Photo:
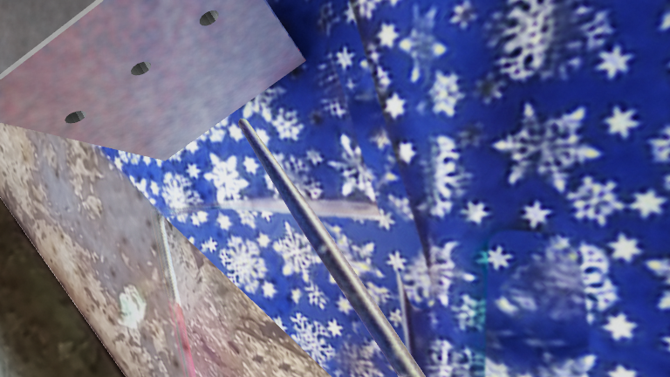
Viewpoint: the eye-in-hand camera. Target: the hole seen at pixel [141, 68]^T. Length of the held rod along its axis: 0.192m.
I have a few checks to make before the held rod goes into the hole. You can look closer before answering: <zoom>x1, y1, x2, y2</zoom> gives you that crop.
<zoom>80, 0, 370, 290</zoom>
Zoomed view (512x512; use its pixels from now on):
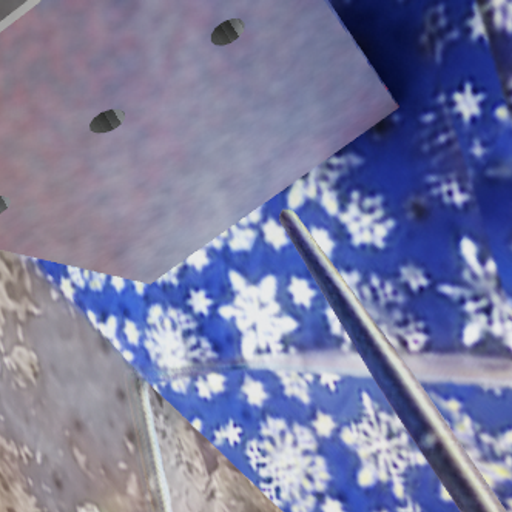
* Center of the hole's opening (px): (107, 121)
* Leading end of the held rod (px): (282, 209)
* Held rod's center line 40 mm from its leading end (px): (440, 447)
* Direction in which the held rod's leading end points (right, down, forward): [-0.55, -0.80, 0.25]
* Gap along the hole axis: 23.6 mm
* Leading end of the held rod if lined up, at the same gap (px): (191, 259)
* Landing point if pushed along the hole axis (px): (198, 76)
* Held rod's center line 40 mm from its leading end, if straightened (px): (436, 453)
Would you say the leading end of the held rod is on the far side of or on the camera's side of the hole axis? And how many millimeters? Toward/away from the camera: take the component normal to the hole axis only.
Far side, 0.8 mm
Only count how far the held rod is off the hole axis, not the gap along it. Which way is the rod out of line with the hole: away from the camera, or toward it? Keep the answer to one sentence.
It is out of line away from the camera.
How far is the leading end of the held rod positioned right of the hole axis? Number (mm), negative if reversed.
14.2
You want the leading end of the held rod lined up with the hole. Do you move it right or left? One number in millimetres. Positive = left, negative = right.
14.2
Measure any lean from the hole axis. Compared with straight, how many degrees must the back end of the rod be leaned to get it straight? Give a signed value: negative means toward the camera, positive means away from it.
+6.2°
